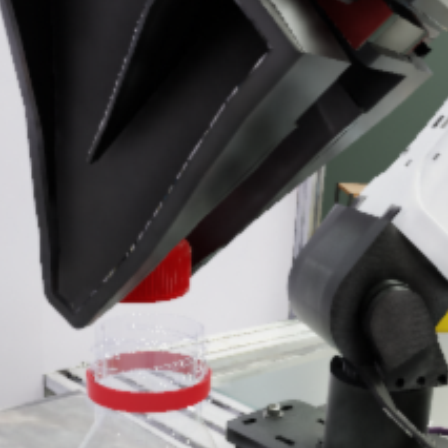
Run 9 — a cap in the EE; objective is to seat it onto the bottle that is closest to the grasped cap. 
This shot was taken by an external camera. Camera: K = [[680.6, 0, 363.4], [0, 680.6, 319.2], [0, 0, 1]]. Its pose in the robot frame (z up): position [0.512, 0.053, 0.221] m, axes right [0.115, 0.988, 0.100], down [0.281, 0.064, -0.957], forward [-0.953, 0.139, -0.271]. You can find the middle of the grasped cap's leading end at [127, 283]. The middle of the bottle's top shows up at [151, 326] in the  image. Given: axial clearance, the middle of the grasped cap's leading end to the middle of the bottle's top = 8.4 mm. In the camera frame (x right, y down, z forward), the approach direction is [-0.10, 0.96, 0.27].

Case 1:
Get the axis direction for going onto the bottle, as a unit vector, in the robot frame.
[0.00, 0.00, -1.00]
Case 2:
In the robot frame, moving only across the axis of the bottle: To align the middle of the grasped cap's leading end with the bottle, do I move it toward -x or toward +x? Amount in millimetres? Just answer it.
6 mm +x
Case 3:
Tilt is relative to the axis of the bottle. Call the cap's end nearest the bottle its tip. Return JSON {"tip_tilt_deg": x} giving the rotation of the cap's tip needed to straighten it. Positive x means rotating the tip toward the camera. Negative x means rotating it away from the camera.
{"tip_tilt_deg": 3.4}
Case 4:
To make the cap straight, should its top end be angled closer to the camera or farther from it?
It should be angled farther from the camera.
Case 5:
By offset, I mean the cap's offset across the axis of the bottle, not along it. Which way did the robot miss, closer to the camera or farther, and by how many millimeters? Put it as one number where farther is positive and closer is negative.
+7 mm
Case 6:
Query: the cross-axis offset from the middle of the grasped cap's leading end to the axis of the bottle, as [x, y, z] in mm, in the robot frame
[5.7, 6.6, 0.0]
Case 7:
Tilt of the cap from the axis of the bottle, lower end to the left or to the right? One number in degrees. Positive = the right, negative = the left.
-2.0
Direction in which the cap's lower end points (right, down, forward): [-0.15, 0.94, 0.31]
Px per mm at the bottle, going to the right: 4.5
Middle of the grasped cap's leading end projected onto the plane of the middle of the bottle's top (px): [126, 318]
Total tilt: 3.9°
